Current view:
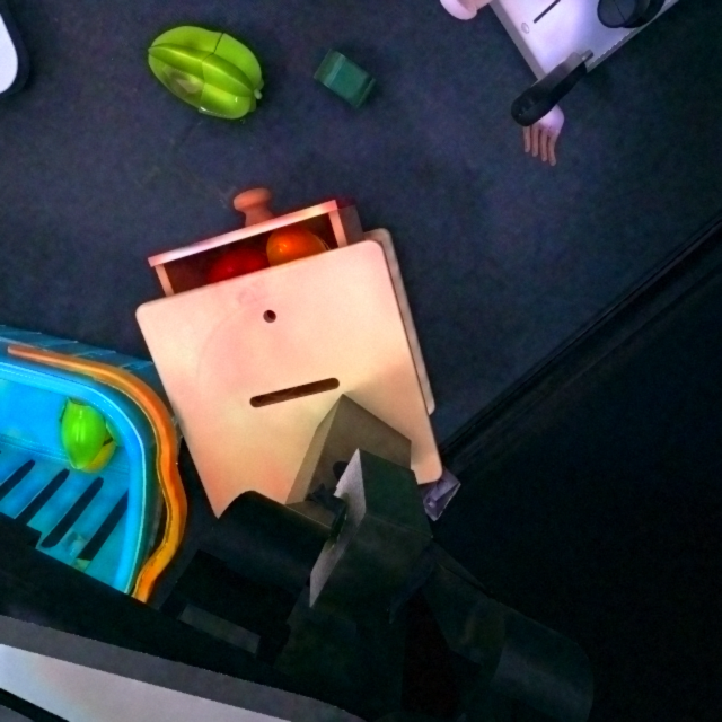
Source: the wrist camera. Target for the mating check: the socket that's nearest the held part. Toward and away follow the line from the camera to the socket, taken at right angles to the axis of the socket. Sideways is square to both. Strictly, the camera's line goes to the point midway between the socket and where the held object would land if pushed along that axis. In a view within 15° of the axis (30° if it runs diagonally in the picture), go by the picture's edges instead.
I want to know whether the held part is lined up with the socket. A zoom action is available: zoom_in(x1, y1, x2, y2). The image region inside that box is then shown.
zoom_in(170, 432, 460, 722)
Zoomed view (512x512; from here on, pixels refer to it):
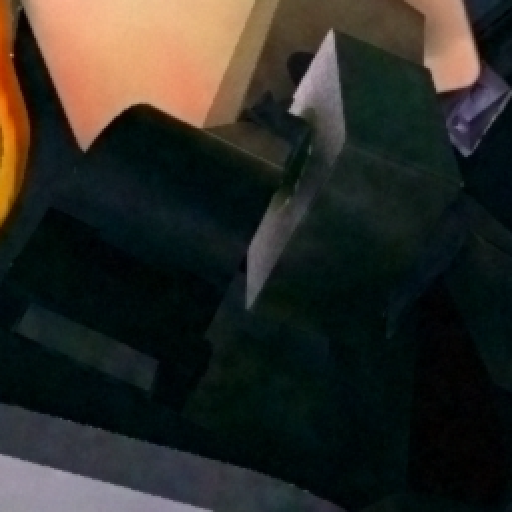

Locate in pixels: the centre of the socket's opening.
(285, 266)

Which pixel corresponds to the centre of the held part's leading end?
(300, 256)

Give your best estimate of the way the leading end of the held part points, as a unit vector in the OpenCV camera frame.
[-0.45, 0.85, 0.28]

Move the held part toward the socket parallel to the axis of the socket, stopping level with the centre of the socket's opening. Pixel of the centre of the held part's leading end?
(283, 275)

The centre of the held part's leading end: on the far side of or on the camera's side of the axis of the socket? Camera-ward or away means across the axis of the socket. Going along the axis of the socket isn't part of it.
Camera's side

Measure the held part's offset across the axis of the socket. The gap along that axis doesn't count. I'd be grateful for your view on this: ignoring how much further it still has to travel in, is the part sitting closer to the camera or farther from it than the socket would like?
closer

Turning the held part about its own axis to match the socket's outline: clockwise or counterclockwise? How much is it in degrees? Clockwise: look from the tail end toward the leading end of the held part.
9° clockwise

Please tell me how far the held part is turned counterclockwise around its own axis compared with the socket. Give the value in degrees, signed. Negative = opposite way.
9

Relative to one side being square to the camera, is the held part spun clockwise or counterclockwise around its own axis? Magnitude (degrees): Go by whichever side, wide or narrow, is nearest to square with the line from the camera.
22° counterclockwise

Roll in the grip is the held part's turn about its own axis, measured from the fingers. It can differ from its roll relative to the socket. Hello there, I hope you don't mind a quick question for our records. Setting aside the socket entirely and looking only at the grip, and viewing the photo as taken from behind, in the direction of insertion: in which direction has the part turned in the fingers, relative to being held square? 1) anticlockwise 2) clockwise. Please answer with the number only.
1
